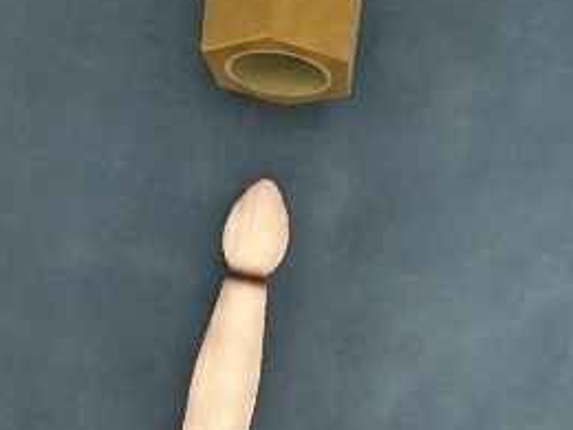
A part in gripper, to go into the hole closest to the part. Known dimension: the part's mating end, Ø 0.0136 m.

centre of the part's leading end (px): [267, 178]
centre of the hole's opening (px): [278, 74]
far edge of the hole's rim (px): [276, 93]
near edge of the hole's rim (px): [280, 53]
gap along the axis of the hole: 16.9 mm
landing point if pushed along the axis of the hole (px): [278, 90]
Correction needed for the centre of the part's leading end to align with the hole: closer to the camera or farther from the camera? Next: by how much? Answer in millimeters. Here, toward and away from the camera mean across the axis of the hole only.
closer, 7.6 mm
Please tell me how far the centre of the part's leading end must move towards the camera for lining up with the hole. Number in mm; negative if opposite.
7.6
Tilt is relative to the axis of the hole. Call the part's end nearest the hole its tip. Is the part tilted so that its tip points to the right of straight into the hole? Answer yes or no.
yes
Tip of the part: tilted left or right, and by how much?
Right by 5°
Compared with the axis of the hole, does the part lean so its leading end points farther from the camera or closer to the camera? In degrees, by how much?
closer, 10°
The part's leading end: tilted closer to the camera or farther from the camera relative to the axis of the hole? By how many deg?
closer, 10°
